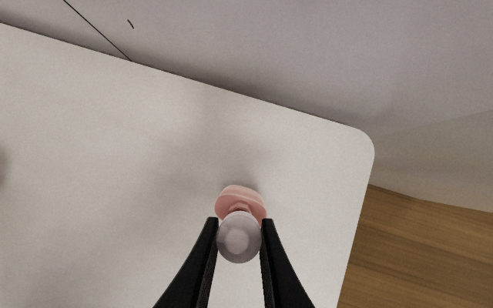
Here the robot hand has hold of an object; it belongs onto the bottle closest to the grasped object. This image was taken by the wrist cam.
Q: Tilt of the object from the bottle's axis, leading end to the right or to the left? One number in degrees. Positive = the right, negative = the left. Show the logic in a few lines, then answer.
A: Leading end at (239, 231)
10 mm back along its center line: (239, 236)
If it were straight, that would be at (239, 237)
The difference has a component of 0.2 px to the left
At about 1.76 px/mm, that's 0.2 / 1.76 = 0.1 mm
Its tail end leans asin(0.1 / 10) = 1° that way, so its leading end points to the right
So: +1
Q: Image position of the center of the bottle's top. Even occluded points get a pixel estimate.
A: (239, 219)
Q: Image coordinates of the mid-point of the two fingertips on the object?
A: (239, 226)
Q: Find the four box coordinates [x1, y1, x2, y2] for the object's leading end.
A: [219, 210, 260, 252]
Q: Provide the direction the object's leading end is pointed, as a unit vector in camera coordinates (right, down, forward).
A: [0.01, 0.14, 0.99]
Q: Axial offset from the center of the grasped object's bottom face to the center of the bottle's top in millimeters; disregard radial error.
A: 23.1 mm
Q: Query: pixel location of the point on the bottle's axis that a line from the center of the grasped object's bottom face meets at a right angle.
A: (237, 230)
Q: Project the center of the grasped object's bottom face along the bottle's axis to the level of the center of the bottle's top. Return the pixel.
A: (241, 220)
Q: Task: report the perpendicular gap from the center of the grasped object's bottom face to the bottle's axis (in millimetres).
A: 1.7
